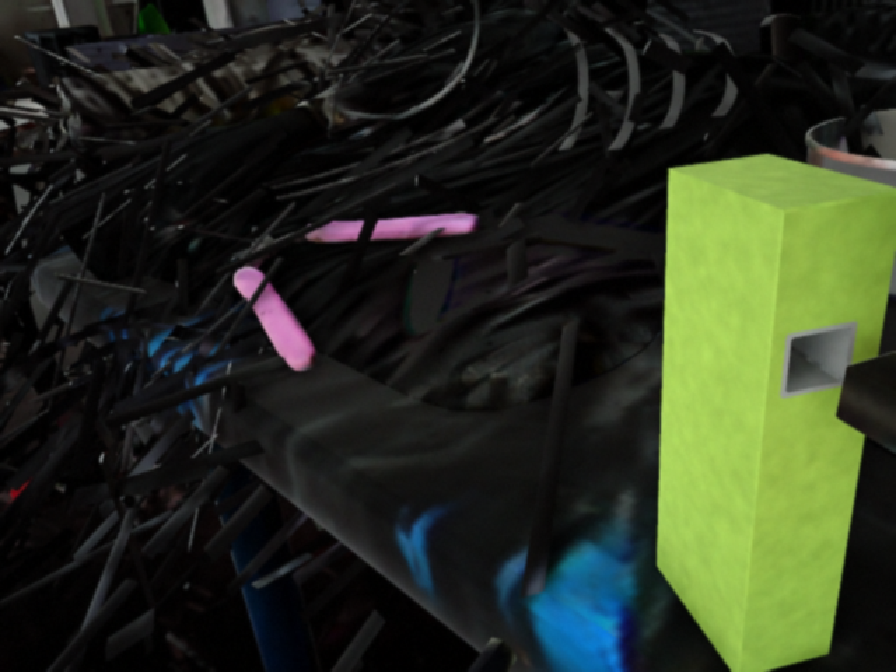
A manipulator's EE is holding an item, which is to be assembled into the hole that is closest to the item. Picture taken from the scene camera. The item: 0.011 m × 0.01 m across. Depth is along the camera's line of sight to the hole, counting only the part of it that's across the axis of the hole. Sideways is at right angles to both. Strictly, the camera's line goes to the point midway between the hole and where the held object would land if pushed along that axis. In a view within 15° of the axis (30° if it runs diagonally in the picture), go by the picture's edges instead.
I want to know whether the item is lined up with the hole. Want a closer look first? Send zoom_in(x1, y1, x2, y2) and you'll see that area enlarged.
zoom_in(696, 240, 896, 440)
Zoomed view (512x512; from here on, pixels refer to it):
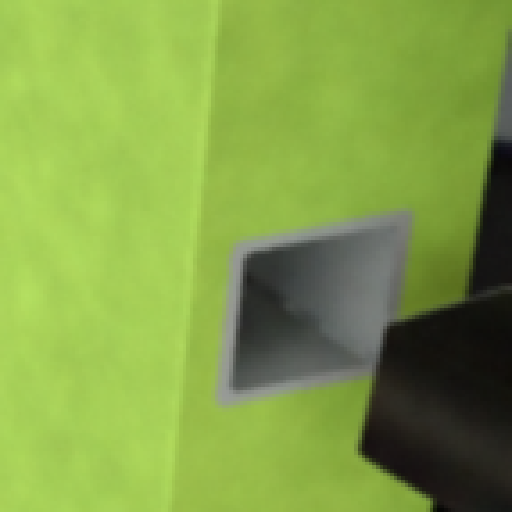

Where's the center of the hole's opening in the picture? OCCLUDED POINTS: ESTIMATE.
(313, 309)

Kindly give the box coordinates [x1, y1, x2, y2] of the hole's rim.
[229, 223, 399, 393]

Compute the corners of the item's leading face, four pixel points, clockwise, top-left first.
(381, 321), (510, 282), (476, 415), (351, 456)

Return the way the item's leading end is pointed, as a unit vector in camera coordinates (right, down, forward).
[-0.38, -0.40, 0.83]

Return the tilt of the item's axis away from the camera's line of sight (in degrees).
59

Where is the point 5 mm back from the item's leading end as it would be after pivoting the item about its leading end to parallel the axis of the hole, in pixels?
(489, 405)

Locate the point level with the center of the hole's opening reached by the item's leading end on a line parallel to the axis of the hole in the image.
(287, 282)

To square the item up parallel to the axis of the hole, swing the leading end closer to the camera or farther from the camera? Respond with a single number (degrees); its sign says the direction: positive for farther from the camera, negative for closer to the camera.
10

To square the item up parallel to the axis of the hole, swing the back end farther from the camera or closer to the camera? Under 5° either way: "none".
closer

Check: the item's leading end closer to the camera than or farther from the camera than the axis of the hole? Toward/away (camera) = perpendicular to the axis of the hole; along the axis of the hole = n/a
closer

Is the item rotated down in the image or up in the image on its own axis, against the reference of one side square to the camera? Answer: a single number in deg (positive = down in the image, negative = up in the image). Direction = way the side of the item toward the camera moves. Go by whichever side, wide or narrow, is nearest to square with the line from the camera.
33
